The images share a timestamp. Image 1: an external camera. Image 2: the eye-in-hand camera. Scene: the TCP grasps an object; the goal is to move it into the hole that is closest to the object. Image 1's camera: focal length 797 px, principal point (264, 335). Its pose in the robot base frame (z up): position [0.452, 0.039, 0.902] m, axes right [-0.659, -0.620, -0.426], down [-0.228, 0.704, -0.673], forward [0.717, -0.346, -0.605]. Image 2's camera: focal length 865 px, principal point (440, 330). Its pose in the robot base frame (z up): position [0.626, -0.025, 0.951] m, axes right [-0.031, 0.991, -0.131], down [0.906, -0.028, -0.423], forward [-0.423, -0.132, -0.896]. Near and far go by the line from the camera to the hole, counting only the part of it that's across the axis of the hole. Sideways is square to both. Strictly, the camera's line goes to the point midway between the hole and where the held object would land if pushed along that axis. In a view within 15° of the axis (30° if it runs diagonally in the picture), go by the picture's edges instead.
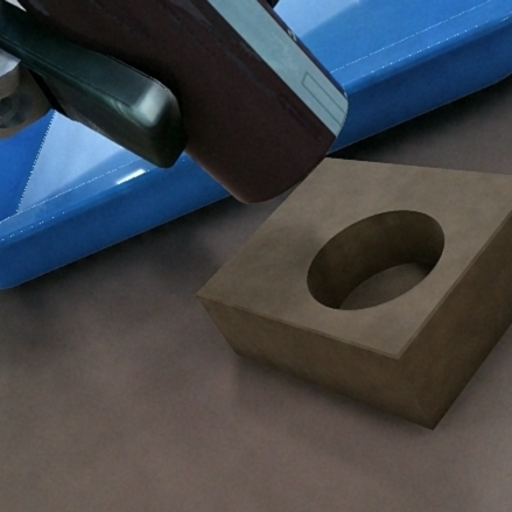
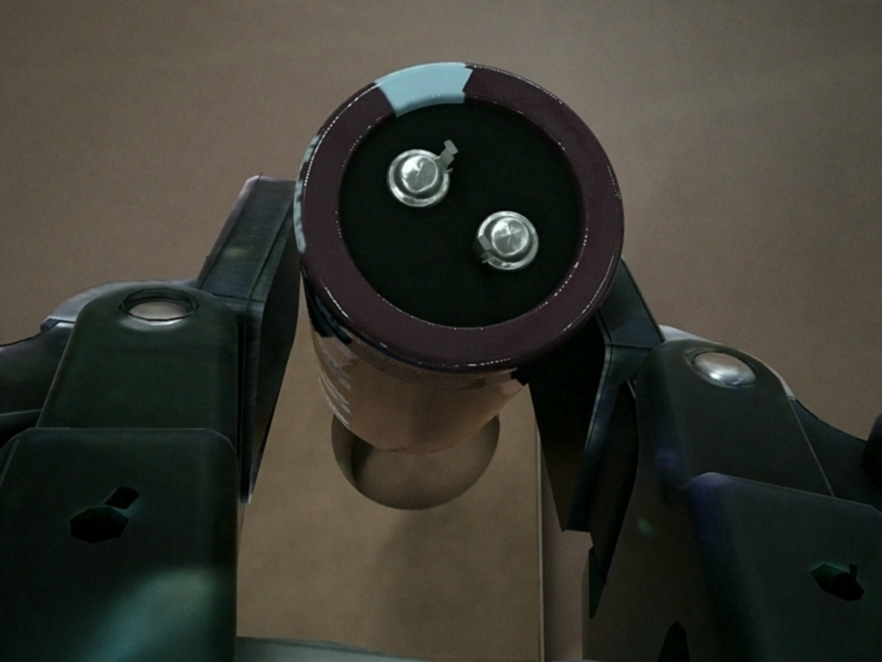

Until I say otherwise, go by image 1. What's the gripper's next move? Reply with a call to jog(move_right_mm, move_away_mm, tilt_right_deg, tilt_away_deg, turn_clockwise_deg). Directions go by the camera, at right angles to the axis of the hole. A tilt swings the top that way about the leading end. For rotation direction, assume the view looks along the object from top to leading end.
jog(5.5, 2.3, 17, 0, 0)
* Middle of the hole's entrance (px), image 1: (373, 257)
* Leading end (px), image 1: (290, 145)
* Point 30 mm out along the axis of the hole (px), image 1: (323, 152)
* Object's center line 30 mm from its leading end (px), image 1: (183, 39)
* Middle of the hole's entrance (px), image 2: (414, 425)
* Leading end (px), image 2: (414, 358)
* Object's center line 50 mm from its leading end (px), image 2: (450, 246)
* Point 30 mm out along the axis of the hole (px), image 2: (385, 365)
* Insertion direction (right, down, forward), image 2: [0.13, 0.42, 0.90]
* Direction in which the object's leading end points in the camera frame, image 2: [-0.10, 0.26, 0.96]
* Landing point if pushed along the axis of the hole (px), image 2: (443, 431)
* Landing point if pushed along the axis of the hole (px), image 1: (354, 273)

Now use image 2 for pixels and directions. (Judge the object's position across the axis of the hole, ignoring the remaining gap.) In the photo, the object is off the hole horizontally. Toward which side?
The right side

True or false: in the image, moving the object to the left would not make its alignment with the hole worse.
True
